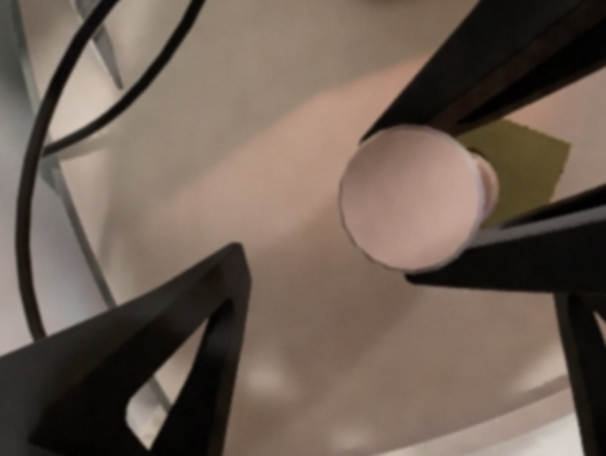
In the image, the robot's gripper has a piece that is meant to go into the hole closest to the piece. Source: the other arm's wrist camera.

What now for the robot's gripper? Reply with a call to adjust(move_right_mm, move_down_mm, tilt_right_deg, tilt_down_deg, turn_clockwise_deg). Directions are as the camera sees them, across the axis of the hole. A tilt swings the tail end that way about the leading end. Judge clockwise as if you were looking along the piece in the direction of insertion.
adjust(-3.7, -2.3, 0, 1, 0)

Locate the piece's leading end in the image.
[458, 190]

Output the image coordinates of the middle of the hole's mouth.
[456, 178]

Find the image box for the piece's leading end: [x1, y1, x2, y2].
[419, 150, 498, 230]

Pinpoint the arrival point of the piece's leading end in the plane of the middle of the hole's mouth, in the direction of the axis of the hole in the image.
[469, 186]
